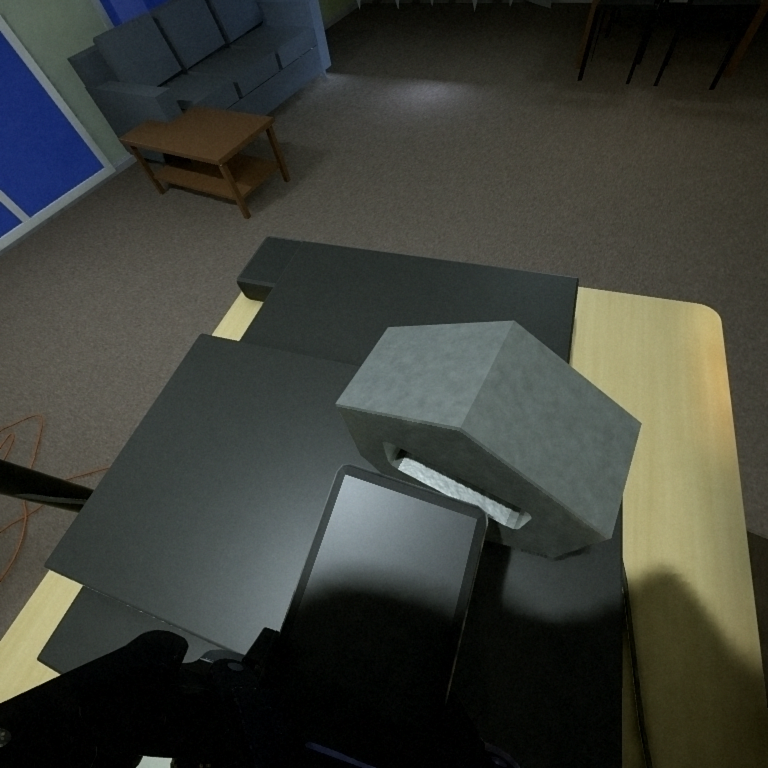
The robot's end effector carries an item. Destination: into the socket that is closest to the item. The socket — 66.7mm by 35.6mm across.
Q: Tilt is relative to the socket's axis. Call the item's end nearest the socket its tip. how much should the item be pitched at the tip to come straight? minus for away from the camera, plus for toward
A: -10°

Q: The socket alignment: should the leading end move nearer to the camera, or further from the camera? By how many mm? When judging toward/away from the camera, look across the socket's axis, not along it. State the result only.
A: Nearer, 0.4 mm

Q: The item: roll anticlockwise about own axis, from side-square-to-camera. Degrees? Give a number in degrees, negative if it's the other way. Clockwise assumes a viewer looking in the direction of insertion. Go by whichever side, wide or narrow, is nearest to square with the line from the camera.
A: +1

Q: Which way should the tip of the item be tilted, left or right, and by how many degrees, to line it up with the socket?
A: Right, 11 degrees

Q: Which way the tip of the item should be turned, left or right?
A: It should be turned to the right.

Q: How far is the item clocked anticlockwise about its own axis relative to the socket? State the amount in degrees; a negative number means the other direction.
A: -6
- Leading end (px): (413, 485)
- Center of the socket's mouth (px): (450, 485)
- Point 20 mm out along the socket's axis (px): (430, 527)
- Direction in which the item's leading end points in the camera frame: [0.31, -0.91, 0.27]
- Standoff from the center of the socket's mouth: 7.8 mm
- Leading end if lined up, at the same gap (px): (442, 501)
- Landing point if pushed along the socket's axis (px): (421, 470)
